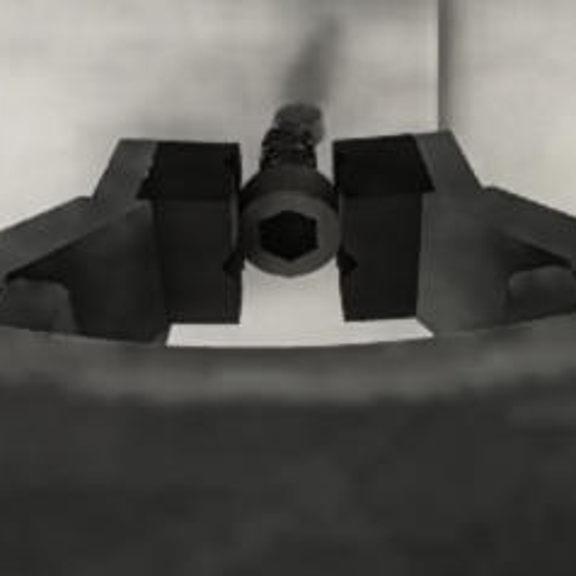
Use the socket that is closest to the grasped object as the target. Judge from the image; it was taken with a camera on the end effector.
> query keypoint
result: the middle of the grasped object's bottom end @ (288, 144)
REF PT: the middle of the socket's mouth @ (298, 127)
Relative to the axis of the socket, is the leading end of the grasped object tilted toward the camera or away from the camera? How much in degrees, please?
away, 4°
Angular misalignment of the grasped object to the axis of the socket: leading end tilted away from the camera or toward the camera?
away
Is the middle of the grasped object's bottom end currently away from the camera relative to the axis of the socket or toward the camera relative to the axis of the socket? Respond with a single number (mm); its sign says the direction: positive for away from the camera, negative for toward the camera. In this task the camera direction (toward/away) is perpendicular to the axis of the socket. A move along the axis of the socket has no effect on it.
-0.1
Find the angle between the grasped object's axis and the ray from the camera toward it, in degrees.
23°
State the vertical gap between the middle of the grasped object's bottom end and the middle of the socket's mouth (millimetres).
6.4 mm
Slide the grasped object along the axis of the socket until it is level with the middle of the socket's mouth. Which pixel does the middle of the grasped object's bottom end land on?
(288, 127)
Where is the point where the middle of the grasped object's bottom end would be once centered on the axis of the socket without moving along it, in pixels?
(299, 145)
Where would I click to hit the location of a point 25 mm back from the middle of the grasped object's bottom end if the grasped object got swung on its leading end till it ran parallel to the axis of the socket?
(287, 233)
